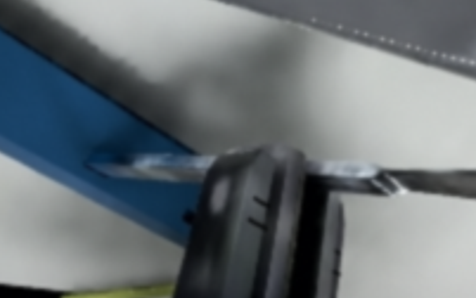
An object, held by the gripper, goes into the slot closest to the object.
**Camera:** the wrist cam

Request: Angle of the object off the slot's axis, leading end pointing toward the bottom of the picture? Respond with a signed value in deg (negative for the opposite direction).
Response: +0.8
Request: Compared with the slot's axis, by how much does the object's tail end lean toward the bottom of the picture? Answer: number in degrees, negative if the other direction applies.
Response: -0.8
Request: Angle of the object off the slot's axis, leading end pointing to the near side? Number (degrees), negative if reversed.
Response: +0.4
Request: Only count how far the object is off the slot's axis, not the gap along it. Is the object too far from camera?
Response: No
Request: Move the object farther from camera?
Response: Yes
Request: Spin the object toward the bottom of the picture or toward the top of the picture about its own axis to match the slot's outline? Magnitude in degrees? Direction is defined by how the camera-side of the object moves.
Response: Down, 1.1°
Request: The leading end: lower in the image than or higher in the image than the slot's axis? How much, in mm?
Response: Higher, 0.2 mm
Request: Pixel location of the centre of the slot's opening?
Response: (98, 165)
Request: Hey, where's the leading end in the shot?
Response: (96, 164)
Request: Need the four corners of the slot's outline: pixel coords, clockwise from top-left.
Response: (88, 151), (113, 165), (107, 178), (82, 164)
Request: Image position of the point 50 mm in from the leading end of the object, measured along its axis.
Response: (186, 168)
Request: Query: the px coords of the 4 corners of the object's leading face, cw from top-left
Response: (88, 152), (109, 165), (104, 176), (82, 163)
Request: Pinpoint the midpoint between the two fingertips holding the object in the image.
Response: (284, 166)
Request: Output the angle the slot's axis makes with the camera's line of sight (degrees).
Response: 30.6°
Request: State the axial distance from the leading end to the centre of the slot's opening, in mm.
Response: 1.7 mm
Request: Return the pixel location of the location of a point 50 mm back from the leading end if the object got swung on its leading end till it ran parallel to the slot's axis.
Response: (185, 170)
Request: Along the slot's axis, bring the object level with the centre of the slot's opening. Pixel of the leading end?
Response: (94, 164)
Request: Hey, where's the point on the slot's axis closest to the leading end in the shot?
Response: (100, 165)
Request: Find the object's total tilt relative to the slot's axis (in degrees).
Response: 0.9°
